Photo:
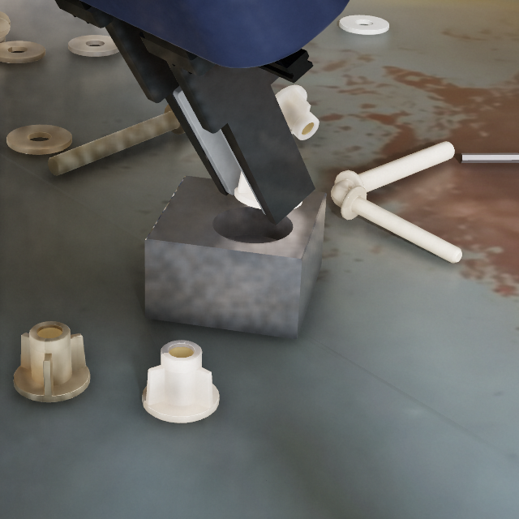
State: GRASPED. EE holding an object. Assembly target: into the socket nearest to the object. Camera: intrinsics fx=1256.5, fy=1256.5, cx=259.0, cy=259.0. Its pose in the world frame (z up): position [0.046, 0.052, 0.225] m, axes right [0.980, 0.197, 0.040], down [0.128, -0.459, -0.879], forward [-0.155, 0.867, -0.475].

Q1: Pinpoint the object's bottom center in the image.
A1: [267, 198]
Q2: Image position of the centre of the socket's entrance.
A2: [252, 224]
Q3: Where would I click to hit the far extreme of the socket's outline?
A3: [253, 207]
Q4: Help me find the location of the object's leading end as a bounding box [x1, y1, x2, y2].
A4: [234, 186, 301, 211]
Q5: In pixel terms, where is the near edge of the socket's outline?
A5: [251, 243]
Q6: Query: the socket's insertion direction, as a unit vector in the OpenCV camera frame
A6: [-0.04, 0.88, 0.47]
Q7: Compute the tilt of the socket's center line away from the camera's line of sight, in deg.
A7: 63.2
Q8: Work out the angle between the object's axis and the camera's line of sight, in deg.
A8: 70.1
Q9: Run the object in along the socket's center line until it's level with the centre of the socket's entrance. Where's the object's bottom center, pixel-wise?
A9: [267, 212]
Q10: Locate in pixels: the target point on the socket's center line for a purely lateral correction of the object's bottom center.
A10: [253, 210]
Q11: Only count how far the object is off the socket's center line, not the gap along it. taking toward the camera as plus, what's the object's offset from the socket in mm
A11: -10.0 mm
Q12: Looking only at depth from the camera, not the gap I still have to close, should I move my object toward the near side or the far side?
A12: Toward the near side.
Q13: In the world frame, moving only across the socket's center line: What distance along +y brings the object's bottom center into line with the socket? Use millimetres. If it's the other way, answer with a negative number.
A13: -10.7
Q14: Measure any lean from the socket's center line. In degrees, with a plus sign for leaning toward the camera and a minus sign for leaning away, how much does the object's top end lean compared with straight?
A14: -5.5°
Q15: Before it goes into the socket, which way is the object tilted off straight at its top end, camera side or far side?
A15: Far side
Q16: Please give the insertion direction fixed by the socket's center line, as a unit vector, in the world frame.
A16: [0.00, 0.00, -1.00]
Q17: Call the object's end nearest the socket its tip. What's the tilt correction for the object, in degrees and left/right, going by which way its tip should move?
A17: 5.0° right
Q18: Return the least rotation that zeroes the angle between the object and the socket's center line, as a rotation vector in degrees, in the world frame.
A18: [6, -4, 0]
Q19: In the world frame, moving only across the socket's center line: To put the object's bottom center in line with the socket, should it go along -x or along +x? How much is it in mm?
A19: 3.0 mm -x
